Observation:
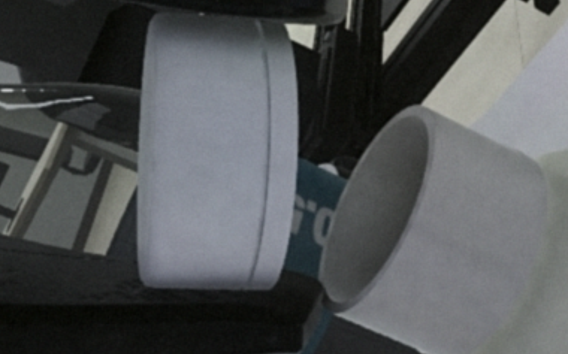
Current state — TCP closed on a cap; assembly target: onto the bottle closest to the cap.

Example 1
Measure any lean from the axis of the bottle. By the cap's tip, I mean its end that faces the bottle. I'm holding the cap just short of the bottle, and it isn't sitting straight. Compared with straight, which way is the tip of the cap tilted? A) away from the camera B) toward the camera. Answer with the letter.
B
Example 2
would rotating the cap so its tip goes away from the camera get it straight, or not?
yes
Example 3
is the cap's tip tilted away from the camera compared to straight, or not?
no
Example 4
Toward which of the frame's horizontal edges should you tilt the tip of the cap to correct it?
Toward the bottom edge
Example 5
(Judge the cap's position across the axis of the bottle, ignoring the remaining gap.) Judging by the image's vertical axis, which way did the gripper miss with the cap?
Up
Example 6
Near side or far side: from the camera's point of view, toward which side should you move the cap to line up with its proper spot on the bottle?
Near side
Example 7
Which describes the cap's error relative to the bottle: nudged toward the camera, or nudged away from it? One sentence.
It's nudged away from the camera.
